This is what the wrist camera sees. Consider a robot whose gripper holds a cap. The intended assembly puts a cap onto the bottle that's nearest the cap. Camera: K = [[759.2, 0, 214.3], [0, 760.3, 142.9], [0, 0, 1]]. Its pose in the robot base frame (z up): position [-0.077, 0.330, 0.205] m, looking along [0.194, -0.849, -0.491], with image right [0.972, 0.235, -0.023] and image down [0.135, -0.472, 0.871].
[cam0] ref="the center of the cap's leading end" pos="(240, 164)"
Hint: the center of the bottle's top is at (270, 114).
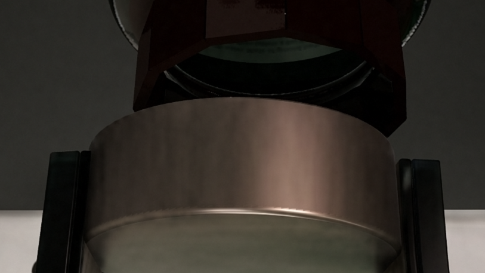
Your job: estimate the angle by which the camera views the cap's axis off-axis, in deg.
68 deg
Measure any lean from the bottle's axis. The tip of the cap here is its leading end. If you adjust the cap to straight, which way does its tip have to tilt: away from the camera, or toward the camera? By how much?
Away from the camera, 6 degrees
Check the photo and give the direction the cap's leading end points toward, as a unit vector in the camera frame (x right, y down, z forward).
[0.02, -0.92, 0.39]
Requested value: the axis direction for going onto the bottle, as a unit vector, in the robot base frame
[0.00, 0.00, -1.00]
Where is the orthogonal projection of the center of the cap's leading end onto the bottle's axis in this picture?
(270, 146)
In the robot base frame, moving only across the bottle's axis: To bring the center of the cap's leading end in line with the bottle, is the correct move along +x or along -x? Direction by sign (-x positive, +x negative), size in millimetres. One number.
-3.3
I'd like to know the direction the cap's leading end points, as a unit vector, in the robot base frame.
[-0.02, 0.11, -0.99]
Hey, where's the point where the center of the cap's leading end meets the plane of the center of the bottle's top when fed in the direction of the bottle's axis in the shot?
(240, 133)
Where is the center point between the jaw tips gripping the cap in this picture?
(239, 159)
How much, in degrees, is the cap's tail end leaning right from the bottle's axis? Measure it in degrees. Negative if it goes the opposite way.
0
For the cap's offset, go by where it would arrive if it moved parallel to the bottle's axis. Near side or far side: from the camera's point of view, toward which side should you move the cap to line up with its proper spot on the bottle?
Near side
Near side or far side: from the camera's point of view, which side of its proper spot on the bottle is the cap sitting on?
Far side
